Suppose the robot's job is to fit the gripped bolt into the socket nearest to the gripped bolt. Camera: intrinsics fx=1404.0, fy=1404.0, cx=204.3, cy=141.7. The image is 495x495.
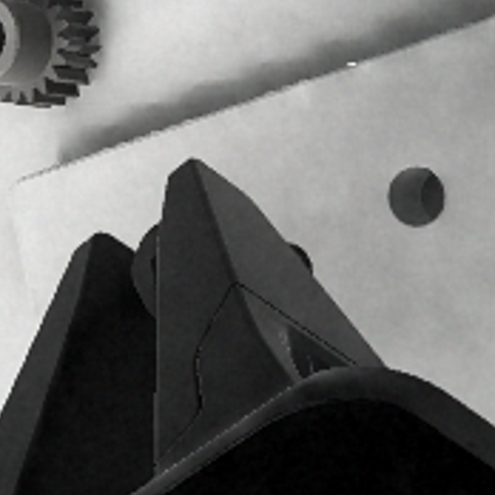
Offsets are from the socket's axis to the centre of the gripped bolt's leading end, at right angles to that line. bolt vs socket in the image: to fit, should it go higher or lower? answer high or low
high
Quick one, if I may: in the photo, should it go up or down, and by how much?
Up, 9.6 mm
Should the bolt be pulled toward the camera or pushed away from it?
pulled
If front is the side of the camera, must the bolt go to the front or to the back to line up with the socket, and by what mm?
To the front, 6.4 mm.
